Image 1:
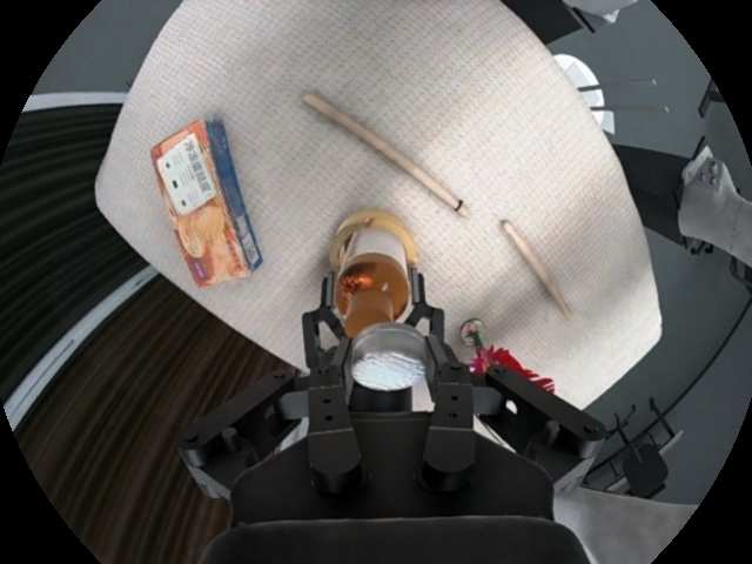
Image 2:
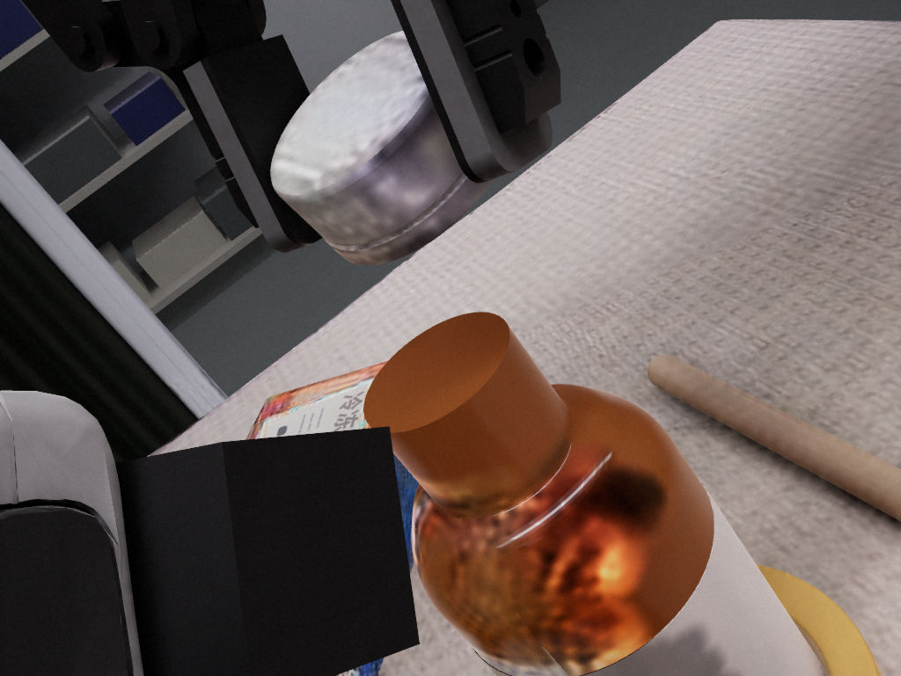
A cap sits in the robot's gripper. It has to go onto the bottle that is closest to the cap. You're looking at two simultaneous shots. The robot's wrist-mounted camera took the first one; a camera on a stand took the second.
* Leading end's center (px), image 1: (388, 345)
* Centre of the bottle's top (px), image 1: (368, 327)
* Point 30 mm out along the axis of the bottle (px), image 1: (367, 357)
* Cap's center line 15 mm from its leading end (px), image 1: (389, 367)
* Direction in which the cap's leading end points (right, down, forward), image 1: [0.01, -0.64, 0.77]
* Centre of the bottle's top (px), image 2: (435, 369)
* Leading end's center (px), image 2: (420, 178)
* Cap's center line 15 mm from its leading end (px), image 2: (368, 121)
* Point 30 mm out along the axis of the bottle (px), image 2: (351, 254)
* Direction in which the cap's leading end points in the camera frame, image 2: [0.58, 0.56, 0.59]
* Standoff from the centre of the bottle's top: 34 mm
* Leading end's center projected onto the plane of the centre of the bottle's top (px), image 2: (509, 314)
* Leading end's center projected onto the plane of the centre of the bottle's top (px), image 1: (387, 311)

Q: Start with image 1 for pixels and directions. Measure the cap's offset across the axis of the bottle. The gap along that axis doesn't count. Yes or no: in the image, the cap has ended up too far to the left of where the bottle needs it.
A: No

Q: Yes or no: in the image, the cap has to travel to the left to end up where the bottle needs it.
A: Yes

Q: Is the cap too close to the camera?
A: Yes.

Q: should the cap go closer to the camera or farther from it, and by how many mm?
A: farther from the camera, 14 mm

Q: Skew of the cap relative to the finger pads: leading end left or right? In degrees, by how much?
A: 0°

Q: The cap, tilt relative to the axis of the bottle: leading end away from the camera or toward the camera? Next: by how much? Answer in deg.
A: Toward, 12°

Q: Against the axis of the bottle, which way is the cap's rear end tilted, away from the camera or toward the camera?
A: Away

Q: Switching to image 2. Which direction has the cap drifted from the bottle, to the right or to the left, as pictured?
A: It has drifted to the right.
